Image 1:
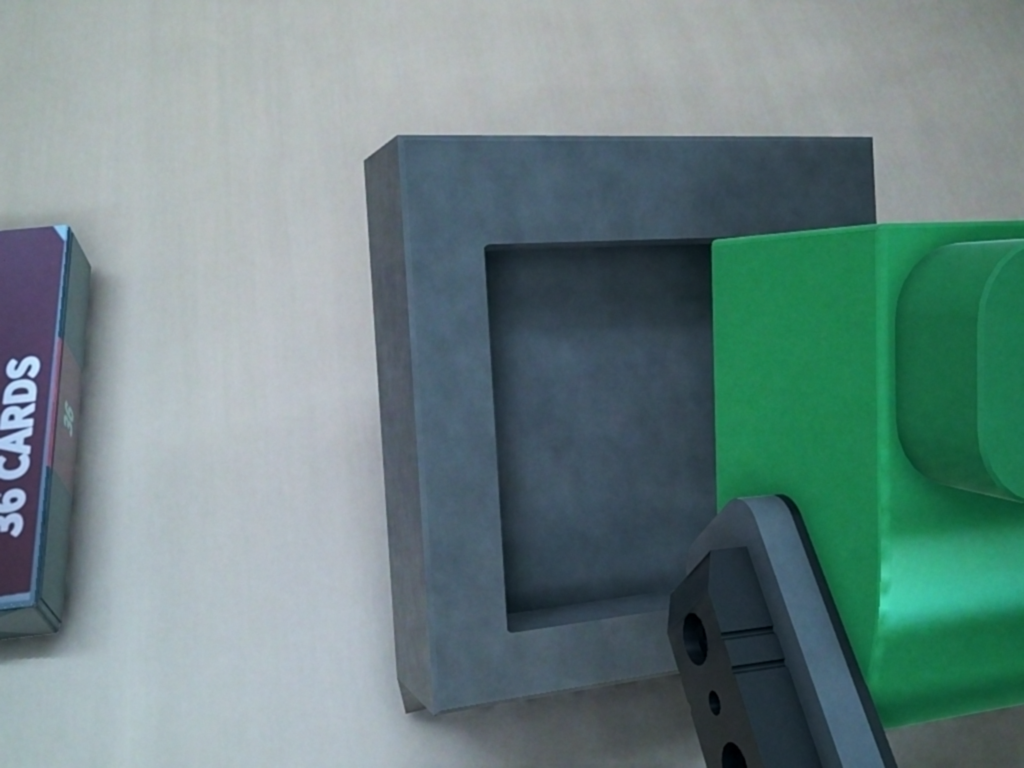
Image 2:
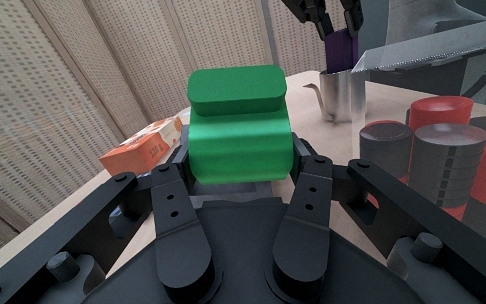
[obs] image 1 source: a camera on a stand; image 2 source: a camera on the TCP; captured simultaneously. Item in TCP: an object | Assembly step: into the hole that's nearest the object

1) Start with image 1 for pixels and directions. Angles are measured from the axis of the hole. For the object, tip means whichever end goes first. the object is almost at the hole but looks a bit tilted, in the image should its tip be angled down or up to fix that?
its tip should be angled down.

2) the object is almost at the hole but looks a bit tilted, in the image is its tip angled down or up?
its tip is angled up.

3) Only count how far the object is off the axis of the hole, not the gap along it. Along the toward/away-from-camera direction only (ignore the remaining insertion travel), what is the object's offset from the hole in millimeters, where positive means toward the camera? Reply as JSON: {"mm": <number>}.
{"mm": -19.7}

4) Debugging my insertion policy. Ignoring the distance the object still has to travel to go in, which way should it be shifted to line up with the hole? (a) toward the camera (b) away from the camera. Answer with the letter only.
a

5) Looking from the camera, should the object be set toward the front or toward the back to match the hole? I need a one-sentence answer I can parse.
It should be set toward the front.
